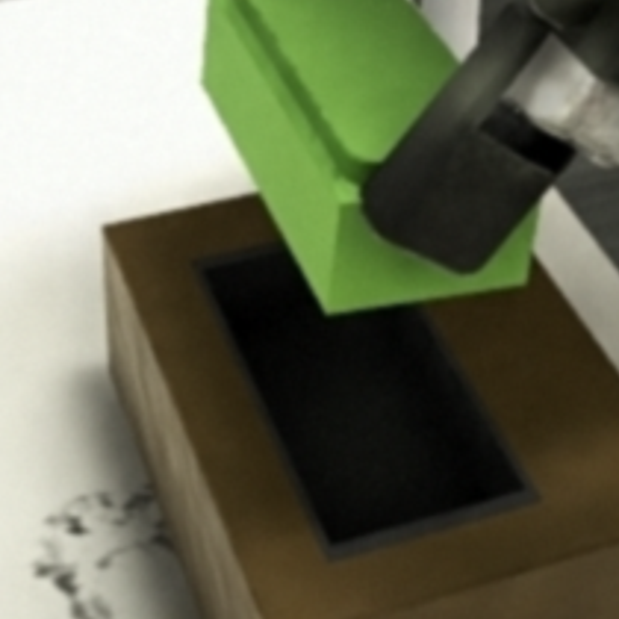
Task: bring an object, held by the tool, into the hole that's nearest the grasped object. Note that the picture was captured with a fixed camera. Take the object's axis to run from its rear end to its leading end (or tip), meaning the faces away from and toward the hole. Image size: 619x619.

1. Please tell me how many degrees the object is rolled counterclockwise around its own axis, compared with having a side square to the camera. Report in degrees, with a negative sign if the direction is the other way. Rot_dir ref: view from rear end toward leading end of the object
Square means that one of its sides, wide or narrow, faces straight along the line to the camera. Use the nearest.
25

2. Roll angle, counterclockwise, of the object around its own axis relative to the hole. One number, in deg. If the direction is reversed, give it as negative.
-1

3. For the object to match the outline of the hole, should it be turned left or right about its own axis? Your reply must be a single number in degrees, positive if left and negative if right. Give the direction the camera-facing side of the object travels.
-1

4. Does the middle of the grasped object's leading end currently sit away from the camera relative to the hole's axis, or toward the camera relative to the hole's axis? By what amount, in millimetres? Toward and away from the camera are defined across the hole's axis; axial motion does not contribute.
away, 8 mm

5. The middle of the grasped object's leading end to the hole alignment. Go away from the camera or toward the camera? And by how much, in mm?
toward, 8 mm

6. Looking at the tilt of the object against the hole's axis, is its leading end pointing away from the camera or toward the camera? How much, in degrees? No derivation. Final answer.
toward, 4°

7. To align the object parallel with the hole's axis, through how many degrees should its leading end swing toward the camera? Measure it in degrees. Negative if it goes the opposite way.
-4

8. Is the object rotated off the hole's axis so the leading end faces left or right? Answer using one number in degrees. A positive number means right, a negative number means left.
-4

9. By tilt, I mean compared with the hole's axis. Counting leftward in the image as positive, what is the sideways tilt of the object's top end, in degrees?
-4°
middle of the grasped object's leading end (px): (350, 176)
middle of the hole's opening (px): (352, 371)
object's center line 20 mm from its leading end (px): (364, 69)
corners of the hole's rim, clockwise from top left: (201, 269), (370, 231), (526, 489), (330, 545)
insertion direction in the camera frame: [-0.03, 0.86, 0.51]
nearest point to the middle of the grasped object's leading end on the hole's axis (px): (360, 210)
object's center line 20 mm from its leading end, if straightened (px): (355, 74)
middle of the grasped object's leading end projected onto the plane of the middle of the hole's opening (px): (343, 335)
